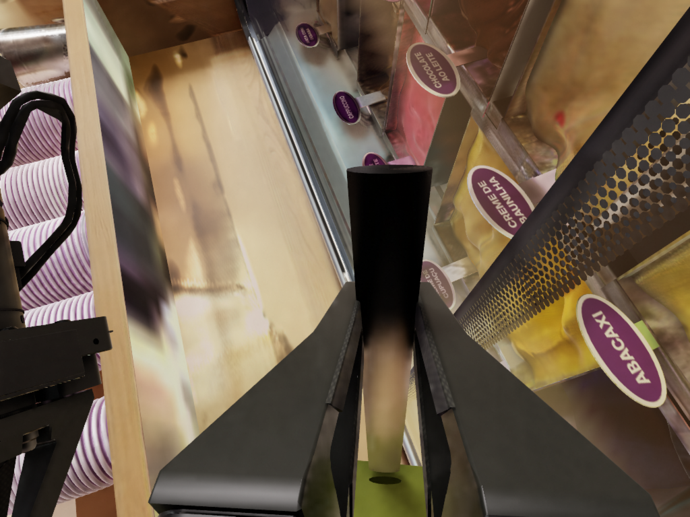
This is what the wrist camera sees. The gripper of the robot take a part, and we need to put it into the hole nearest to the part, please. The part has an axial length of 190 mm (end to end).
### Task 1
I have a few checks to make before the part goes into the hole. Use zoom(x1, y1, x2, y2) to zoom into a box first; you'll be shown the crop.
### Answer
zoom(330, 410, 430, 510)
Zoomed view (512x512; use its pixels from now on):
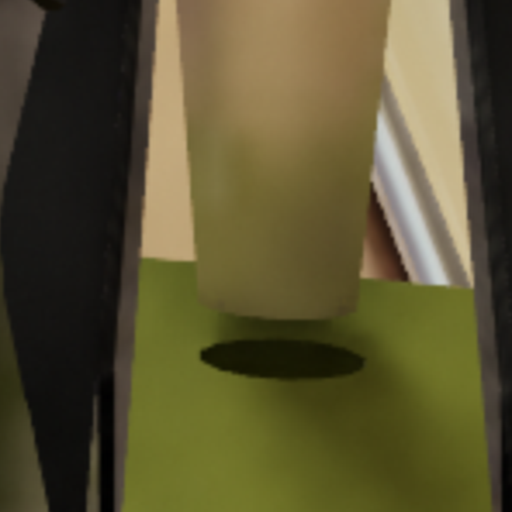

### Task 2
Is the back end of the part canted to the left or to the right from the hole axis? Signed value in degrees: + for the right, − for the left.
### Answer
1

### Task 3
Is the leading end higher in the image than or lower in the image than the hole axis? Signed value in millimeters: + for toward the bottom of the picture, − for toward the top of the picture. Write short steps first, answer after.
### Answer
Leading end at (277, 303), hole at (282, 359)
Gap along the axis ≈ 4.0 mm
Pushed straight in, it lands at (277, 310)
Its miss has a component of 48.6 px toward the top of the picture
Scale that way ≈ 10.65 px/mm
Offset = 48.6 / 10.65 = 4.6 mm
Final answer: -4.6

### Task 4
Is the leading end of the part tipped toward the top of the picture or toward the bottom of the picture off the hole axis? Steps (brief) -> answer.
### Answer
Leading end at (277, 303)
50 mm back along its center line: (280, 129)
If it were straight, that would be at (276, 193)
The difference has a component of 65.2 px toward the top of the picture
At about 12.46 px/mm, that's 65.2 / 12.46 = 5.2 mm
Its back end leans asin(5.2 / 50) = 6° that way, so its leading end points toward the bottom of the picture
Final answer: Down

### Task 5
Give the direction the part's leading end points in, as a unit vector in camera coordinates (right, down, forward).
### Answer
[0.07, 0.68, 0.73]
